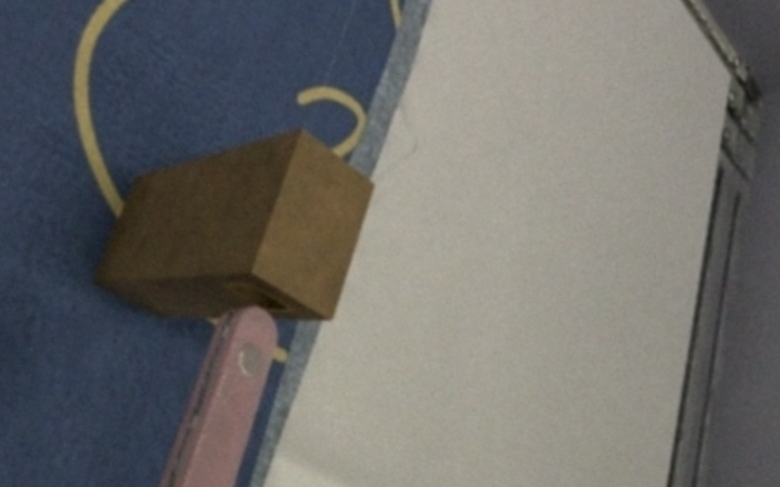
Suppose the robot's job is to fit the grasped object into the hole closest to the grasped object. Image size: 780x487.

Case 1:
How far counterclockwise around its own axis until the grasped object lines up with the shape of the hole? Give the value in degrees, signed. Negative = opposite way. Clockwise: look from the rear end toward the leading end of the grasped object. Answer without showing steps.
2

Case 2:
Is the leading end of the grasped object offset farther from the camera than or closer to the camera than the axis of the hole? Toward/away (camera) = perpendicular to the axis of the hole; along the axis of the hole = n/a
Closer

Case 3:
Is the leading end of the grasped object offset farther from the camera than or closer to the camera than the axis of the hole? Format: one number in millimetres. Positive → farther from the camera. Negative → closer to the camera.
-4.8

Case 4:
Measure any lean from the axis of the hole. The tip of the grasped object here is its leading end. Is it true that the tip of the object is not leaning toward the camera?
Yes

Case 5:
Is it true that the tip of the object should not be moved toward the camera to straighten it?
No

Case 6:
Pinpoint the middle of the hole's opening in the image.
(258,297)

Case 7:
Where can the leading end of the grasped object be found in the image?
(254,312)

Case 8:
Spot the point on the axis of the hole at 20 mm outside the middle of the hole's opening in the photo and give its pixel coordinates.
(227,385)

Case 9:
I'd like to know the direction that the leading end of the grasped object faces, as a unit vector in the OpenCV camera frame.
[0.31, -0.82, 0.48]

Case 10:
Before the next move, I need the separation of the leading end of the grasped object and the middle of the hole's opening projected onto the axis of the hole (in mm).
4.6 mm

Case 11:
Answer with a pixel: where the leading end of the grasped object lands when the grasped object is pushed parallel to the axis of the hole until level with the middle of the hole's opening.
(261,292)

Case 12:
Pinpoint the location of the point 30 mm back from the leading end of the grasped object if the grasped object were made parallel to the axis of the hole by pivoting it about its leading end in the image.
(205,452)

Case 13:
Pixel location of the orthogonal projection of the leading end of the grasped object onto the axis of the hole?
(251,317)
